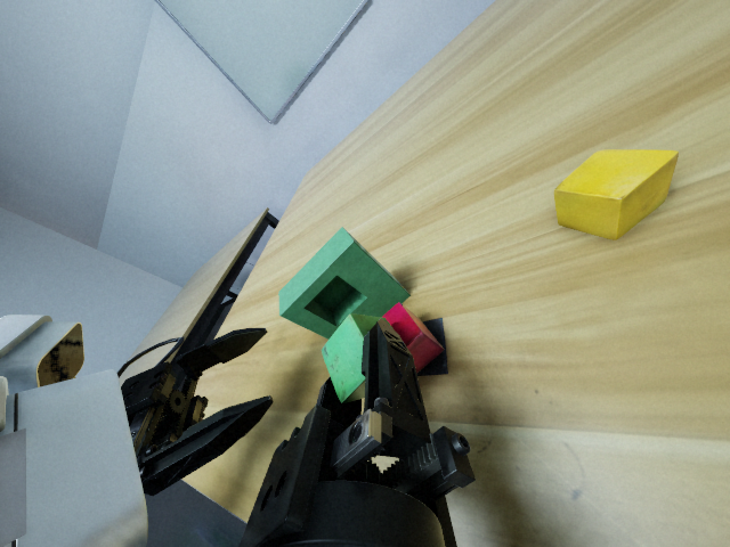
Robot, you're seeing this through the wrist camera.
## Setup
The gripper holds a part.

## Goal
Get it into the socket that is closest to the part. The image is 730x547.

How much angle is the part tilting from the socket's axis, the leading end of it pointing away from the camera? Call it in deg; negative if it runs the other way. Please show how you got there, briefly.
If it were straight, the part would be seen about 49° from end-on
It's seen about 62° from end-on
Its tail end leans 62 - 49 = 13° farther from the camera, so its leading end points closer to the camera
=> -13
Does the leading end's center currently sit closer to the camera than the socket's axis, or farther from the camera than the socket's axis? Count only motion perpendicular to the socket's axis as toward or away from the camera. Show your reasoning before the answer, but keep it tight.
Leading end at [354, 332], socket at [337, 302]
Gap along the axis ≈ 48.0 mm
Pushed straight in, it lands at [339, 296]
Its miss has a component of 4.6 px closer to the camera
Scale that way ≈ 0.81 px/mm
Offset = 4.6 / 0.81 = 5.7 mm
=> Closer
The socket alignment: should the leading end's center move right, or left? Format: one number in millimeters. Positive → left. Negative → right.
4.0
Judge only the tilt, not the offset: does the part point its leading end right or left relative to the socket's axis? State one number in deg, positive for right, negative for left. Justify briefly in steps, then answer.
Leading end at [354, 332]
10 mm back along its center line: [359, 343]
If it were straight, that would be at [358, 342]
The difference has a component of 1.3 px right
At about 1.39 px/mm, that's 1.3 / 1.39 = 0.9 mm
Its tail end leans asin(0.9 / 10) = 5° that way, so its leading end points left
=> -5
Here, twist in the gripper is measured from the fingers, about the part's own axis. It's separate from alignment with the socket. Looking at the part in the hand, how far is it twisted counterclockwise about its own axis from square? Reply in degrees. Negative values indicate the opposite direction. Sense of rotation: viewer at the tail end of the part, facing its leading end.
-1
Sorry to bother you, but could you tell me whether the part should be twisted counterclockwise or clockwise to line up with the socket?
Clockwise
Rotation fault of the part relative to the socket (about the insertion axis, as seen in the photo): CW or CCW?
CCW
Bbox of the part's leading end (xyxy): [319, 312, 385, 350]
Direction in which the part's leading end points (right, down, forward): [-0.46, -0.62, 0.64]
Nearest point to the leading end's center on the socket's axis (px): [351, 339]
